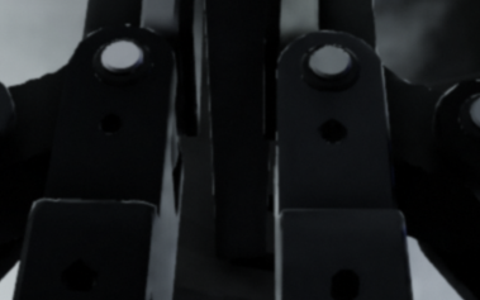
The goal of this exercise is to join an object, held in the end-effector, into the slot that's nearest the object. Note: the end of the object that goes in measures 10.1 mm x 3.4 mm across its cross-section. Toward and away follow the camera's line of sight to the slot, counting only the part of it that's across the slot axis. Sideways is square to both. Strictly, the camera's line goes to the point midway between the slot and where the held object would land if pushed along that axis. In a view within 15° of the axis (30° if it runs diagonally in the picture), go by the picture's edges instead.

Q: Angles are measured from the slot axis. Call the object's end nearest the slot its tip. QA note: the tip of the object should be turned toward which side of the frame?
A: Left
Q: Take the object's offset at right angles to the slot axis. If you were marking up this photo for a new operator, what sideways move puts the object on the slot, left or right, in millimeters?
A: Right, 3.1 mm
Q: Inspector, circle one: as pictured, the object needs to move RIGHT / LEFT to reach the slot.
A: Right
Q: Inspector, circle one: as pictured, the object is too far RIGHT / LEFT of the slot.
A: Left
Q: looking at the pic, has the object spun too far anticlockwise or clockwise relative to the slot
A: anticlockwise
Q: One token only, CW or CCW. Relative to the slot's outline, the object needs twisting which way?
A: CW
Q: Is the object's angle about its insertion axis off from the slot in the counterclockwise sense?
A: Yes.
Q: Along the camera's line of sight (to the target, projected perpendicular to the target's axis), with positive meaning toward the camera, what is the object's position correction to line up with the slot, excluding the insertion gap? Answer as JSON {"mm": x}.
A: {"mm": -2.0}
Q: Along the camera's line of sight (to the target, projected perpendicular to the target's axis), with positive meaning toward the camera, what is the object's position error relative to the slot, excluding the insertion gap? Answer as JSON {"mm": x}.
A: {"mm": 2.0}
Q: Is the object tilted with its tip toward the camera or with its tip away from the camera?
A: It's tilted 6° with its tip away from the camera.
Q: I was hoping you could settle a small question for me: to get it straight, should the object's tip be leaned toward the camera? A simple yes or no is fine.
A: Yes
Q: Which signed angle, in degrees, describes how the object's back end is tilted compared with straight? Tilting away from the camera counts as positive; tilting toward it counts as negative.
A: -6°
